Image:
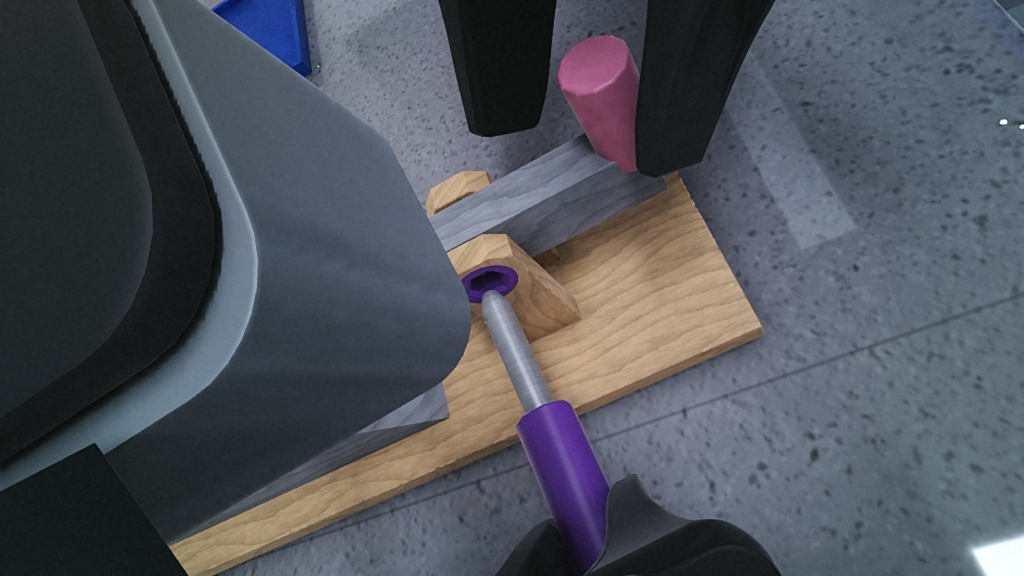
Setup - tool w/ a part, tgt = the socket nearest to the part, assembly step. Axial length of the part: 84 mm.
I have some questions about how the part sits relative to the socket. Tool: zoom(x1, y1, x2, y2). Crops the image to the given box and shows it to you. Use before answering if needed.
zoom(420, 250, 600, 430)
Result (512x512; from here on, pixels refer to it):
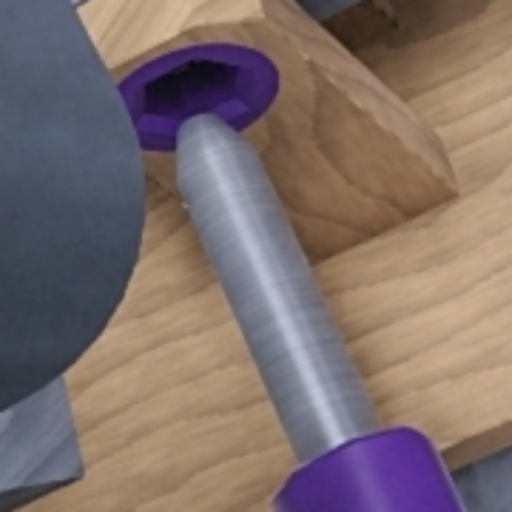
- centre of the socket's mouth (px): (193, 97)
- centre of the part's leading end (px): (197, 123)
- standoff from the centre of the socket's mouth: 3.0 mm
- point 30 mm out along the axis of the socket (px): (273, 373)
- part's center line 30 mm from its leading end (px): (321, 402)
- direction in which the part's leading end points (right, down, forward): [-0.38, -0.81, 0.46]
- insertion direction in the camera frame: [-0.25, -0.80, 0.55]
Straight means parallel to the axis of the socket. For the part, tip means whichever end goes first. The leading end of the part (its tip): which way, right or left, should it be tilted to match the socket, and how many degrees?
Right, 7.0°
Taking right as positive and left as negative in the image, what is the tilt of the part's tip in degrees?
-7.0°
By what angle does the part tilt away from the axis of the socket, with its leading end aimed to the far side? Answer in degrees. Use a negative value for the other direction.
-5.5
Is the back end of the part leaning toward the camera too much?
No
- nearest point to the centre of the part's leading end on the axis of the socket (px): (200, 122)
